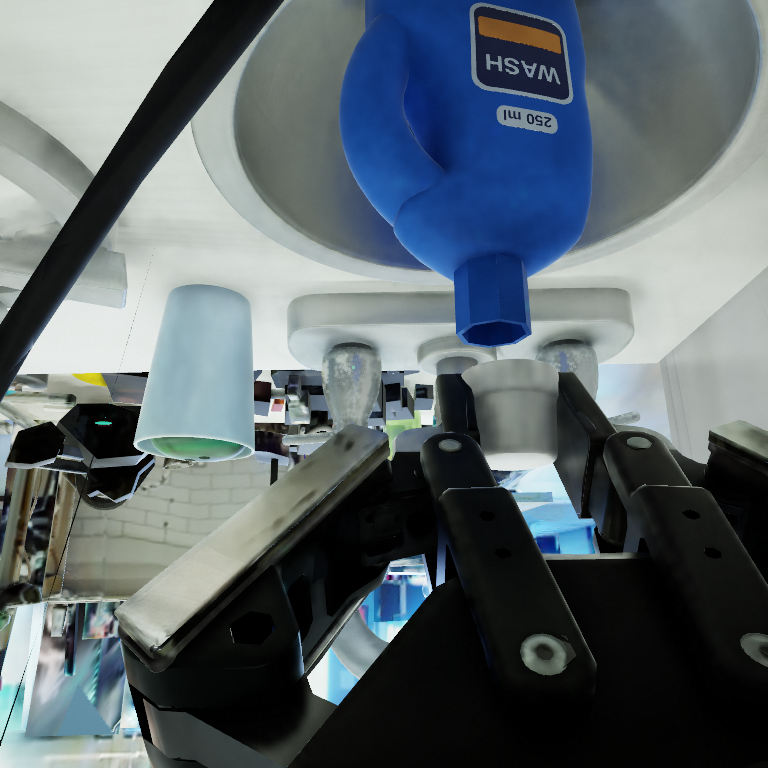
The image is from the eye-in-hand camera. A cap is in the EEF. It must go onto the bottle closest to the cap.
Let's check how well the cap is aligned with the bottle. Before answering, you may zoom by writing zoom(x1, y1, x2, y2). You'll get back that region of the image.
zoom(400, 270, 620, 490)
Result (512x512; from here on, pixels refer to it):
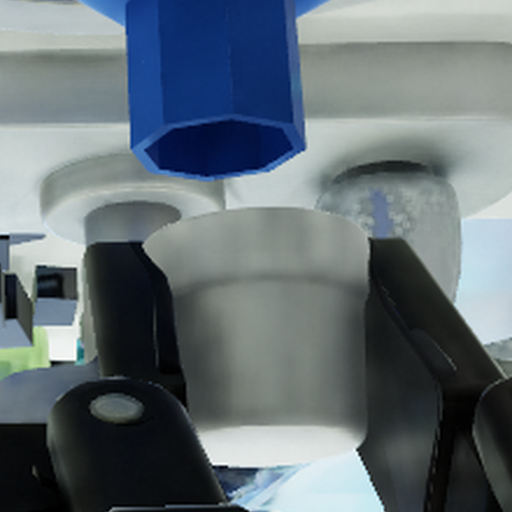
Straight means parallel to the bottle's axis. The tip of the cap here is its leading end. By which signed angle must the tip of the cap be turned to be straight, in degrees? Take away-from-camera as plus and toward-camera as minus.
-2°
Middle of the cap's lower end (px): (251, 247)
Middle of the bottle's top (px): (218, 150)
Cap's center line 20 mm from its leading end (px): (263, 420)
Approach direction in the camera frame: [-0.01, -0.95, 0.32]
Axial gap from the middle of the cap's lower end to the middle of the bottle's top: 12.1 mm
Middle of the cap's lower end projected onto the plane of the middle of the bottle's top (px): (244, 148)
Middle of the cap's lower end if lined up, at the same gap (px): (225, 248)
